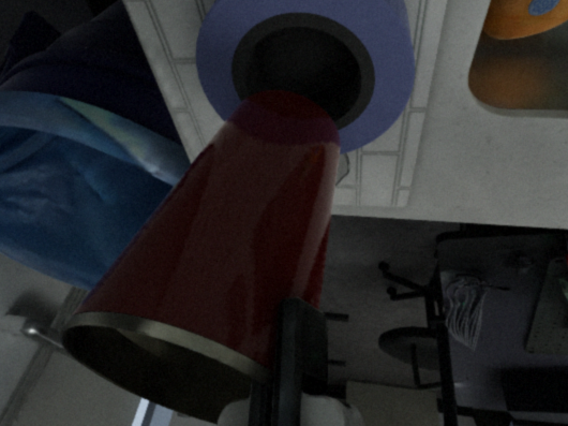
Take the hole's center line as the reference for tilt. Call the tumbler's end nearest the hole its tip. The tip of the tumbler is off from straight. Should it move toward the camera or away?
toward

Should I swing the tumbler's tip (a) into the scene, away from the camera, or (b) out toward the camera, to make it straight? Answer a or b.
b

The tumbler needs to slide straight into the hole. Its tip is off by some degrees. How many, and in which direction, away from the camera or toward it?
4 degrees, away from the camera.

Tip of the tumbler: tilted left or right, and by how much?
Right by 7°

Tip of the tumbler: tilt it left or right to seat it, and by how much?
Left by 7°

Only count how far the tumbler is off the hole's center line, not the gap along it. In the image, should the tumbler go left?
No

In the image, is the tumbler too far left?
Yes

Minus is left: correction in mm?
3.1 mm

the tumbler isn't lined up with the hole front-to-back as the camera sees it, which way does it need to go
forward, toward the camera

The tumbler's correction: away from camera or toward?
Toward the camera.

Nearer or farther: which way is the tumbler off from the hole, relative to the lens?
Farther
